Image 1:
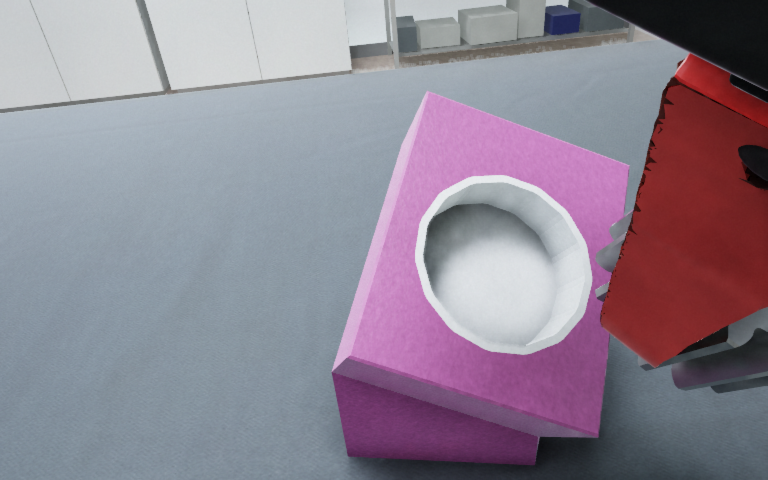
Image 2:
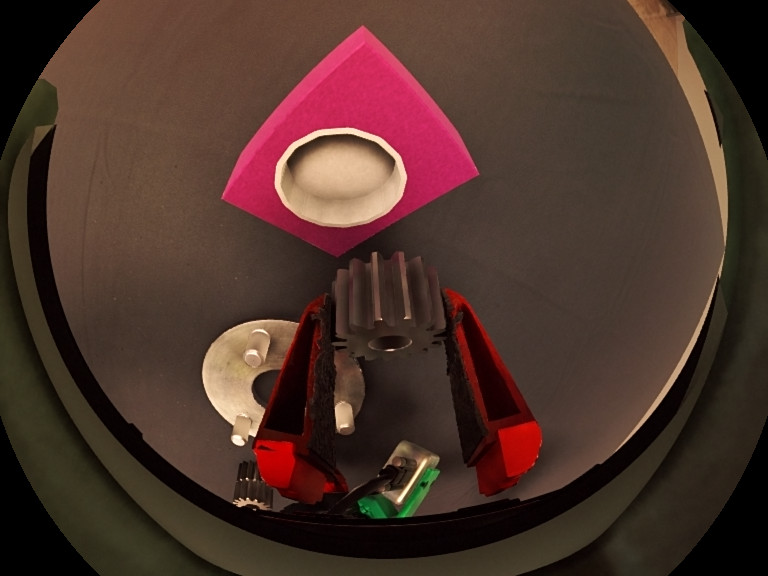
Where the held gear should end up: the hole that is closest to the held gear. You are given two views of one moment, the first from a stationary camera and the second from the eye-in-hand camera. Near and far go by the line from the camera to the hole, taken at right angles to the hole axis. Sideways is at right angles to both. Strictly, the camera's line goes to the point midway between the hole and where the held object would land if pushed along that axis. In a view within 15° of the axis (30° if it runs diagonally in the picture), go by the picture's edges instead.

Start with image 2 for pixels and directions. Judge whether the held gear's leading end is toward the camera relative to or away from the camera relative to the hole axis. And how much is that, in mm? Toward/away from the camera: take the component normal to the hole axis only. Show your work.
Image 2: leading end at [385, 283], hole at [340, 184]
Image 1: leading end at [684, 294], hole at [506, 259]
Let g be the gap along the axis, d the offset away from image 2's camera, and s the offset to the right in image 2
s ≈ 15.8 mm
In image 2 it looks 38.0 mm out along the axis: 0.65 g + 0.75 d - 0.09 s = 38.0
In image 1 it looks 28.7 mm across the axis (down is positive): 1.0 d + 0.07 s = 28.7
Solving: g = 28.8 mm, d = 27.6 mm
Answer: away, 27.6 mm
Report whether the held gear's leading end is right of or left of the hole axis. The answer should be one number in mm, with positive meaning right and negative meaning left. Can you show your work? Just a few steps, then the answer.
Leading end at [385, 283], hole at [340, 184]
Gap along the axis ≈ 28.4 mm
Pushed straight in, it lands at [380, 229]
Its miss has a component of 38.2 px right
Scale that way ≈ 2.42 px/mm
Offset = 38.2 / 2.42 = 15.8 mm
Answer: 15.8
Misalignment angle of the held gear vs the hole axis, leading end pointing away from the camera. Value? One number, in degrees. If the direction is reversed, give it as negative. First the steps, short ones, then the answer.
Leading end at [385, 283]
20 mm back along its center line: [389, 330]
If it were straight, that would be at [389, 331]
The difference has a component of 1.2 px toward the camera
At about 0.91 px/mm, that's 1.2 / 0.91 = 1.3 mm
Its tail end leans asin(1.3 / 20) = 4° that way, so its leading end points away from the camera
Answer: 4
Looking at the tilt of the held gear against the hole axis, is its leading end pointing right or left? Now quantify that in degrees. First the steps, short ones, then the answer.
Leading end at [385, 283]
20 mm back along its center line: [389, 330]
If it were straight, that would be at [389, 331]
The difference has a component of 1.0 px left
At about 2.72 px/mm, that's 1.0 / 2.72 = 0.4 mm
Its tail end leans asin(0.4 / 20) = 1° that way, so its leading end points right
Answer: right, 1°
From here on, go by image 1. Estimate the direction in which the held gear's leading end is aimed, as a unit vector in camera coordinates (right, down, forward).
[-0.15, 0.37, 0.92]
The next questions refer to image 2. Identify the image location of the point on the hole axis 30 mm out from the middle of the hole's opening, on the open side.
[338, 248]
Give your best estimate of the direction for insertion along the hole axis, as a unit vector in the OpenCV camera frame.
[-0.08, -0.88, 0.47]
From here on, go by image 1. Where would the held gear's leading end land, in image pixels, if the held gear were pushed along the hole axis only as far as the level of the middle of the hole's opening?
[608, 319]
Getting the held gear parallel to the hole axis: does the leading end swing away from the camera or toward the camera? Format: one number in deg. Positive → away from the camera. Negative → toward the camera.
-1
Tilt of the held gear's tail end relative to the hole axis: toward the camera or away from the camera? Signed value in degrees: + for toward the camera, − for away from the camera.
1
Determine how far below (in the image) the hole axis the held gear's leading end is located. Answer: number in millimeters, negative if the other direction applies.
25.8
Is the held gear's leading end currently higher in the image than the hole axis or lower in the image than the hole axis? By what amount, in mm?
lower, 25.8 mm
